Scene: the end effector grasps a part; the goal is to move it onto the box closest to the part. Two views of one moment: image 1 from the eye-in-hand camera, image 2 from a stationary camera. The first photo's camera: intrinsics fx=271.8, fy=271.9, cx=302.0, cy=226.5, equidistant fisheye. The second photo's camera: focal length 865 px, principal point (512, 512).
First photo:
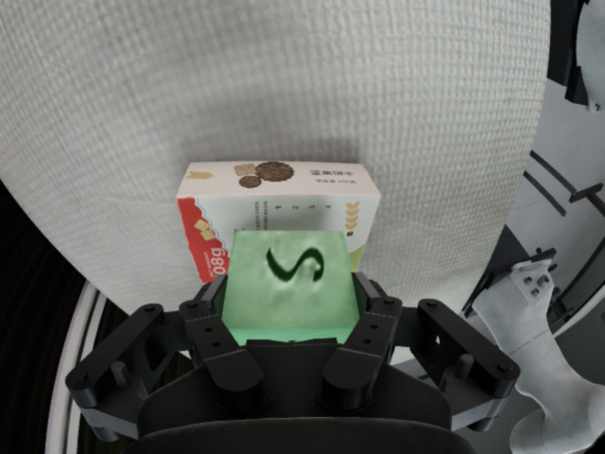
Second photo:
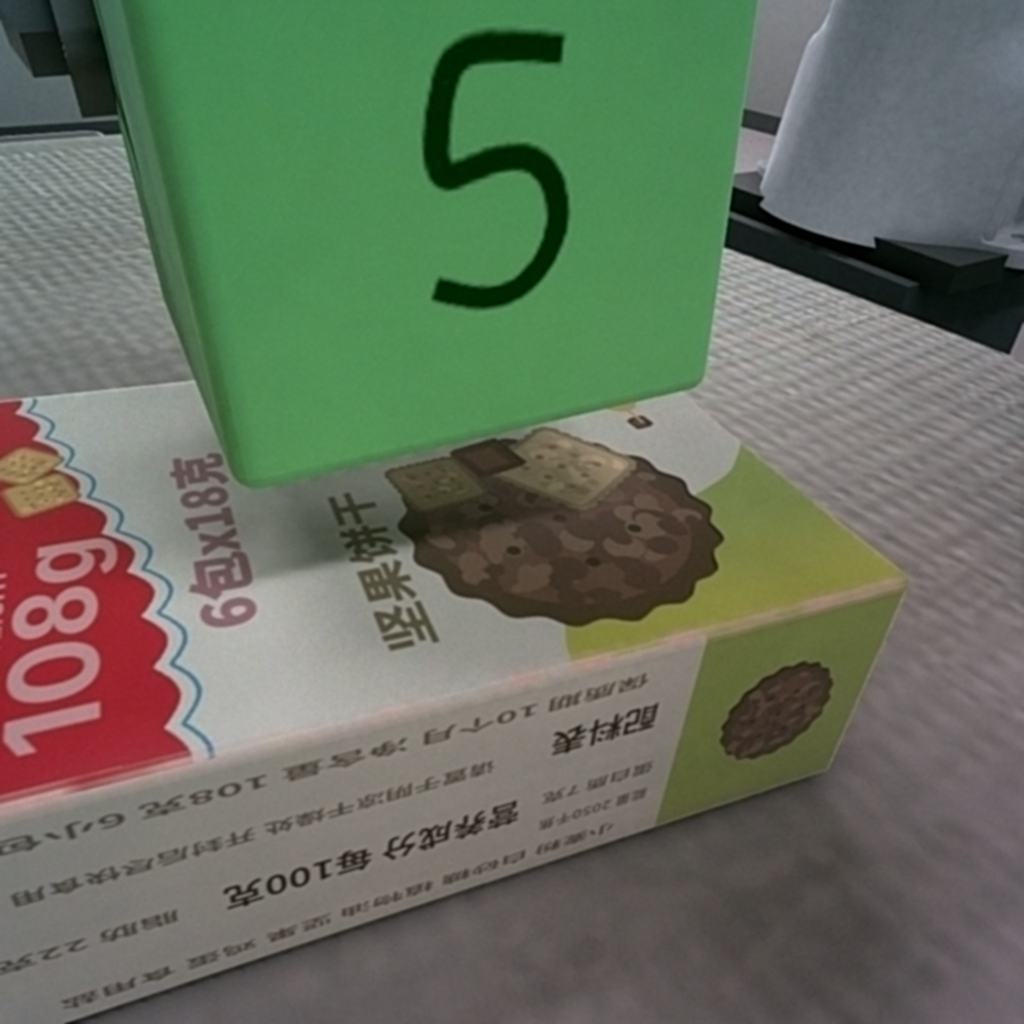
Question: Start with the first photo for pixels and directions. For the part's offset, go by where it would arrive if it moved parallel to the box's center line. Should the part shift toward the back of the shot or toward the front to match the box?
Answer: Toward the back
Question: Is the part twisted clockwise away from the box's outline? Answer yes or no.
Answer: No
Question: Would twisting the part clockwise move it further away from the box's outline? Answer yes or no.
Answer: No
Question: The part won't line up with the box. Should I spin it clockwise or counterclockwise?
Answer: Spin it 2° clockwise.
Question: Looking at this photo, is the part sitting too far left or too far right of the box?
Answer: It's sitting too far right.
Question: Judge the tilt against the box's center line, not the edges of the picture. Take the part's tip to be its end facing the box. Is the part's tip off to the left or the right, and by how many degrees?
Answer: The right, 5°
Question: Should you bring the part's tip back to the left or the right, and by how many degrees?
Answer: The left, 5°
